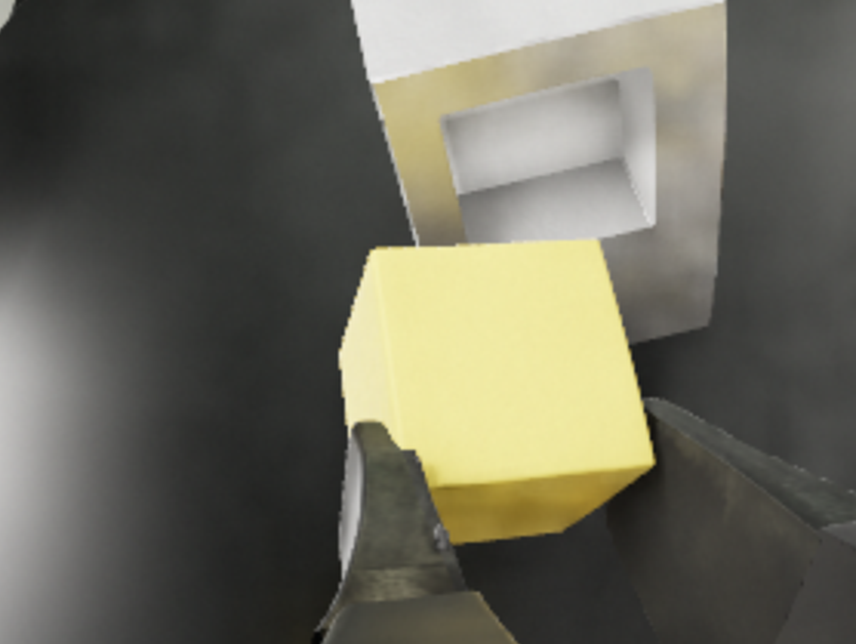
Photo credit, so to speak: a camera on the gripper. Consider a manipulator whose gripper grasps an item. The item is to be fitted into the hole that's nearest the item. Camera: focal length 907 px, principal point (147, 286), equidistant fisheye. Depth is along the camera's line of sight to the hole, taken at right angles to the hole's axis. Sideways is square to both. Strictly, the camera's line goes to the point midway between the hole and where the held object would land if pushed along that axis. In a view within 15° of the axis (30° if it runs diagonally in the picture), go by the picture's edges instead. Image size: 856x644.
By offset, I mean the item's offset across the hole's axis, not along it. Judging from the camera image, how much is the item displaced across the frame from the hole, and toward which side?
21.4 mm toward the left
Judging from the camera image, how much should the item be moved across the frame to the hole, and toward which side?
21.4 mm toward the right
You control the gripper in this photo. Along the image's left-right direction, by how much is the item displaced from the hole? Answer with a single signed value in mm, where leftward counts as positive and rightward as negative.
+21.4 mm
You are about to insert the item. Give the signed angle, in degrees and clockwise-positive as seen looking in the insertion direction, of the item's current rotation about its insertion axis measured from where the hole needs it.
+20°
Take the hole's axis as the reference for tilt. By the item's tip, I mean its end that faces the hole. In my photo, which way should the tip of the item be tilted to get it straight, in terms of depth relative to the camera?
Away from the camera
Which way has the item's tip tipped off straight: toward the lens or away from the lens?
Toward the lens, by 15°.
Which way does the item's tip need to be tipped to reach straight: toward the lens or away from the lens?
Away from the lens, by 15°.
